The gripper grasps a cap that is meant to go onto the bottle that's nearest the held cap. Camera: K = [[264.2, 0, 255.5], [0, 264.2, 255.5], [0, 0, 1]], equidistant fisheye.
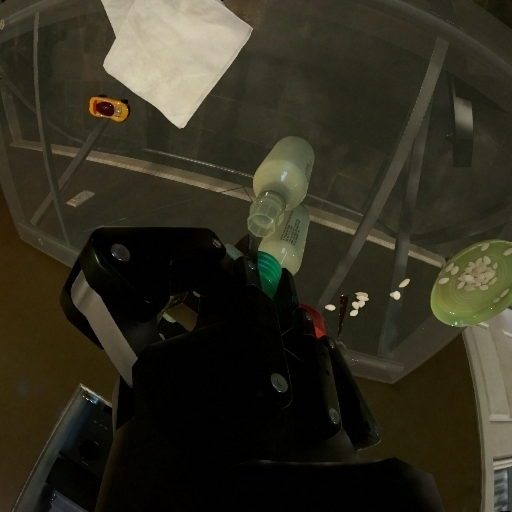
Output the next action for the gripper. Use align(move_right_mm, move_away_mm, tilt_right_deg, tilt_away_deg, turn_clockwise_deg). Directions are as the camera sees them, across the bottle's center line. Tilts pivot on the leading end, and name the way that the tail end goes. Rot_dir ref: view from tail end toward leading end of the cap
align(-9.5, -4.8, 0, 0, 0)

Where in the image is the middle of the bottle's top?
(261, 225)

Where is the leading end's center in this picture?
(260, 267)

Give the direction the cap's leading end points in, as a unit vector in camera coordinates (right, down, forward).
[0.26, -0.62, 0.74]

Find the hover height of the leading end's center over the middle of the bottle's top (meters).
0.0317

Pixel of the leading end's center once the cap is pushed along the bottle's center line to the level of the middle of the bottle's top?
(272, 236)
